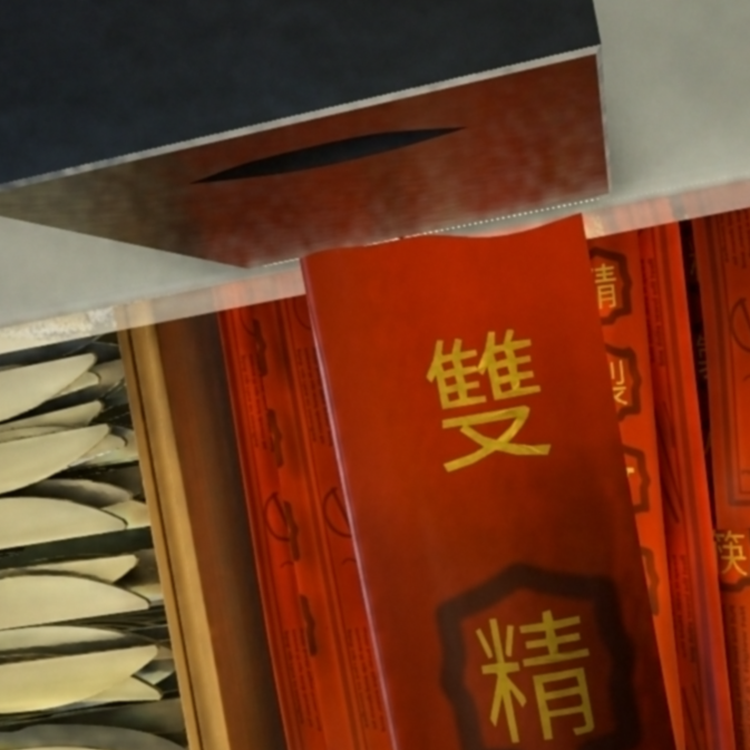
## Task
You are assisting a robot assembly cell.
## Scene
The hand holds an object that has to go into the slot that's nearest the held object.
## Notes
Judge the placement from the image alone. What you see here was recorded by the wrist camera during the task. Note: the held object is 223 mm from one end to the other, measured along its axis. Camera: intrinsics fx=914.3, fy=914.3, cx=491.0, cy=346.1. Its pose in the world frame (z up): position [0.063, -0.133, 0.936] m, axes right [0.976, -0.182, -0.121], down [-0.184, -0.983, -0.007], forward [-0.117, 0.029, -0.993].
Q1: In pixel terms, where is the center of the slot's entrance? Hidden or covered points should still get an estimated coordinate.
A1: (326, 155)
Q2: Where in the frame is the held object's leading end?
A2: (437, 229)
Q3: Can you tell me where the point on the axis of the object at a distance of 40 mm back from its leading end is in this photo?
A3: (512, 643)
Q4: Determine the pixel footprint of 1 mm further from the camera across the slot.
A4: 2.6
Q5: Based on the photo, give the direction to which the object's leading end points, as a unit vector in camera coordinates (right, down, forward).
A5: [-0.18, -0.98, -0.05]
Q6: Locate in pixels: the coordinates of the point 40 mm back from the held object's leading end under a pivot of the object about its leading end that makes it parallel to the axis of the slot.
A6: (515, 653)
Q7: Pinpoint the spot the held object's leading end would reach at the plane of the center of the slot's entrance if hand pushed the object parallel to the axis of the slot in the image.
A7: (415, 112)
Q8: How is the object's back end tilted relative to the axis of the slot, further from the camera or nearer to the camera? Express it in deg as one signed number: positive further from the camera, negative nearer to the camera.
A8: +4
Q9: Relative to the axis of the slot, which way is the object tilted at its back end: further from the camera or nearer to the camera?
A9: further
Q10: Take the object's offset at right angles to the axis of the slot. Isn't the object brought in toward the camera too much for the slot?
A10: Yes
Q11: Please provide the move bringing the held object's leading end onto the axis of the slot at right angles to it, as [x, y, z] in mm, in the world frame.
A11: [-11.2, 0.0, -7.7]
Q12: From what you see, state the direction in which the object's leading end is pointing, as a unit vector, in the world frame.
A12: [0.01, 1.00, 0.07]
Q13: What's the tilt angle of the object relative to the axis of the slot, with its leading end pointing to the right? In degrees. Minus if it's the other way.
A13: 0
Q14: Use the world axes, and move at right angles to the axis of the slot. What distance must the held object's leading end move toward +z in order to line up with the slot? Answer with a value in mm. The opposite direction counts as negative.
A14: -7.7
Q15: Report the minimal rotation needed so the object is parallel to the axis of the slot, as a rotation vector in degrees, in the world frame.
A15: [-4, 0, 1]
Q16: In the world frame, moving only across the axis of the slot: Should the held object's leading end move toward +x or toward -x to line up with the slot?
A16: -x
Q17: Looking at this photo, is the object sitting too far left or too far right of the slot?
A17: It's sitting too far right.
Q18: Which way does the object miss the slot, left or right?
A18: right
